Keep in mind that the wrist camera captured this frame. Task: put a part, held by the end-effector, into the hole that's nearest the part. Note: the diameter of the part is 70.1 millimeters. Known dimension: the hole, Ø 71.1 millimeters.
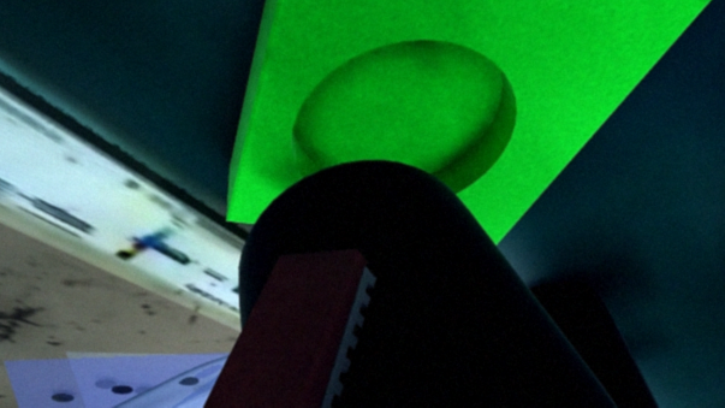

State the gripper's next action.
Tilt the part's tail end 10° left and 13° away from the camera, pivoting on its leading end. Shift the part 22 mm right and 14 mm towards the camera. Then push it straight in.

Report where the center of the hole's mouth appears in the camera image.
(404, 140)

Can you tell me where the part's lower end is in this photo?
(355, 254)

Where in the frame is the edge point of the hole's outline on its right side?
(516, 116)

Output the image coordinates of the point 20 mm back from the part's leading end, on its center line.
(373, 302)

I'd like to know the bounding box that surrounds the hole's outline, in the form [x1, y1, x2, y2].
[291, 40, 515, 212]

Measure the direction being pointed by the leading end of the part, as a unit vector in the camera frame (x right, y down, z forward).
[-0.23, -0.53, 0.81]

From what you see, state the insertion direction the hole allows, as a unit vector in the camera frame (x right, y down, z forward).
[-0.11, -0.74, 0.66]

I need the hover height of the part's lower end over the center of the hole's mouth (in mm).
30

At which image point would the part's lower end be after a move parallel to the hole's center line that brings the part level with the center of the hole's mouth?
(344, 182)
